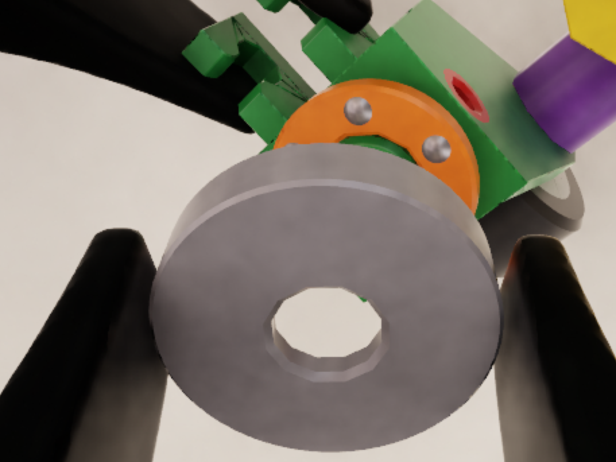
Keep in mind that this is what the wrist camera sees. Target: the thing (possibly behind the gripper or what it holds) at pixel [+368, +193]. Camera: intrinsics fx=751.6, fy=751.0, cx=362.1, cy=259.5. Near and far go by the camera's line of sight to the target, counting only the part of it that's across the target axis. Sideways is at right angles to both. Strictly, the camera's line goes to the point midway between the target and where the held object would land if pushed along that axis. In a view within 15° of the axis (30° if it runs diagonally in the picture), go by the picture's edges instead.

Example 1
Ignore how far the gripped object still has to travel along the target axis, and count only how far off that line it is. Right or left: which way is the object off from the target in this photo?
It's off to the right.
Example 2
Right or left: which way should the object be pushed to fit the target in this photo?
It should be pushed to the left.
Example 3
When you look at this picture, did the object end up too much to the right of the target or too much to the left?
right
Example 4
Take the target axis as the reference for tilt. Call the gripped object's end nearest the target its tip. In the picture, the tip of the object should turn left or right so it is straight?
right
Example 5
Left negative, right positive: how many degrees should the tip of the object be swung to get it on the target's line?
16°
